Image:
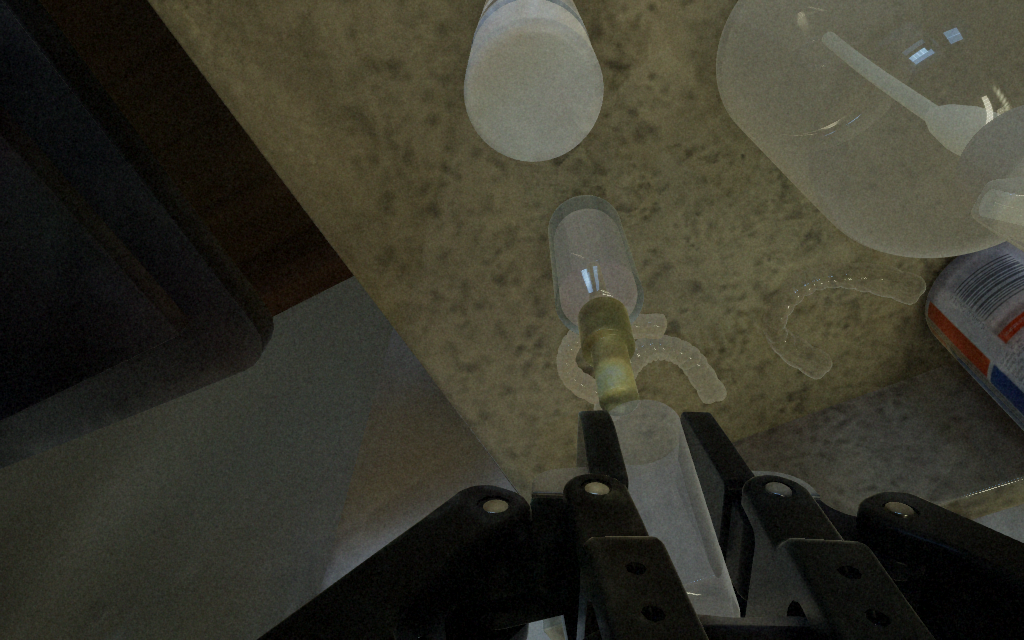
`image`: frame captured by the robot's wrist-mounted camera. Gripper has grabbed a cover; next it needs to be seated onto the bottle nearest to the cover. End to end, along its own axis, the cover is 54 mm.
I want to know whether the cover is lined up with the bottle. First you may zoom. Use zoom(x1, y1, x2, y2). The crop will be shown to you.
zoom(420, 240, 810, 630)
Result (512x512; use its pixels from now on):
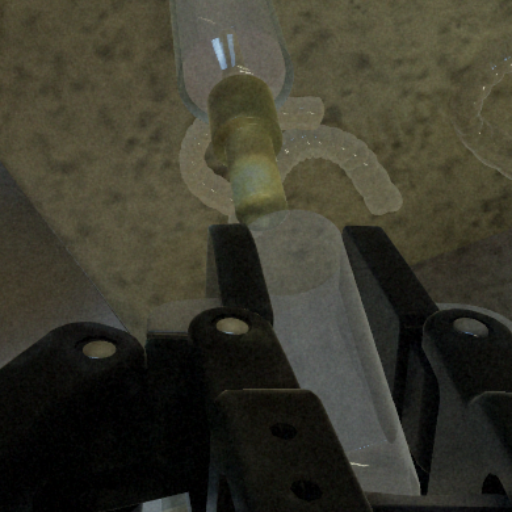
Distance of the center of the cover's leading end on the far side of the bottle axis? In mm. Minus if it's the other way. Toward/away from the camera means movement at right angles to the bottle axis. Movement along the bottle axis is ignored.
-15.4
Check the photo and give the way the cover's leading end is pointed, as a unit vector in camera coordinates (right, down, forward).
[0.01, -0.50, 0.87]
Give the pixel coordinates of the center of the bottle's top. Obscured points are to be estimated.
(262, 214)
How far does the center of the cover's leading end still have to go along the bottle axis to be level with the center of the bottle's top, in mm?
31.4 mm
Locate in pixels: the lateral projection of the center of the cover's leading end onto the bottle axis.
(281, 313)
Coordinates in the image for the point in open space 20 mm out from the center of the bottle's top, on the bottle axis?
(273, 274)
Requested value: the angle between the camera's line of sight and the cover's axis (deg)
40
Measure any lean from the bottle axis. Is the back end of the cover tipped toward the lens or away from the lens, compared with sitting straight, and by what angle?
Toward the lens, 2°
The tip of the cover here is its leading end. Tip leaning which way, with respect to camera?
Away from the camera.
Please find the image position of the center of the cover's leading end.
(288, 253)
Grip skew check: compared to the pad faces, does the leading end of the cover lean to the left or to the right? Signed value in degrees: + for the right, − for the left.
-1
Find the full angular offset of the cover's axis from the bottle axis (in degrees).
2
